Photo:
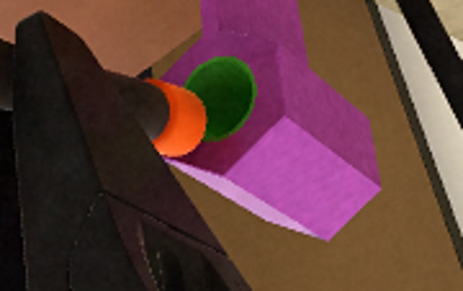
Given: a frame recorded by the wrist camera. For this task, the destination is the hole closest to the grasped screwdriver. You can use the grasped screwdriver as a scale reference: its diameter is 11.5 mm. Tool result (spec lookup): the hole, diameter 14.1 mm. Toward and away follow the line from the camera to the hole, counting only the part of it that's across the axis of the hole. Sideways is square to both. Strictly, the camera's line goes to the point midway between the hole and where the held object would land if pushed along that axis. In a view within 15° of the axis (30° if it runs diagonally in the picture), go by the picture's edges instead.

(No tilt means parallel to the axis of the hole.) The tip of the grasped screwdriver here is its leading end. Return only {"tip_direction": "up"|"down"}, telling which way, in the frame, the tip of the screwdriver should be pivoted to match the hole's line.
{"tip_direction": "down"}
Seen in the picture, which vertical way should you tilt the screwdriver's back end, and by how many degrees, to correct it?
Up, 8°
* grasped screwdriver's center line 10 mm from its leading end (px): (150, 114)
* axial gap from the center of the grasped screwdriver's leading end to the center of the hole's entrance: 3.4 mm
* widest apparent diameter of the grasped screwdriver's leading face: 69 px
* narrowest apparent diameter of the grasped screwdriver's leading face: 59 px
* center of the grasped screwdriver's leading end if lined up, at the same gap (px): (206, 91)
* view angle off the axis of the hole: 38°
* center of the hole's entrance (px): (216, 98)
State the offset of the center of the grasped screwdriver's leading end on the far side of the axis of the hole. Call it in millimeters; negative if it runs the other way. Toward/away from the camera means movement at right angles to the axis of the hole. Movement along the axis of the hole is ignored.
1.2
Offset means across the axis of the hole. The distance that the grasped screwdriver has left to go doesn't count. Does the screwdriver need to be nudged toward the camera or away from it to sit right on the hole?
Toward it
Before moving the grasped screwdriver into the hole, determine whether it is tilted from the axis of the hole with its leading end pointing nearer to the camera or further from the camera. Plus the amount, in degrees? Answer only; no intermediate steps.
12° further
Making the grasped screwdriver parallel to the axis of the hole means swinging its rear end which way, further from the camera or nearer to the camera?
further
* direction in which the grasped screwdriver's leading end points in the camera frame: [0.48, 0.28, 0.83]
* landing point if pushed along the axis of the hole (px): (189, 129)
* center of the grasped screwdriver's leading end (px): (179, 122)
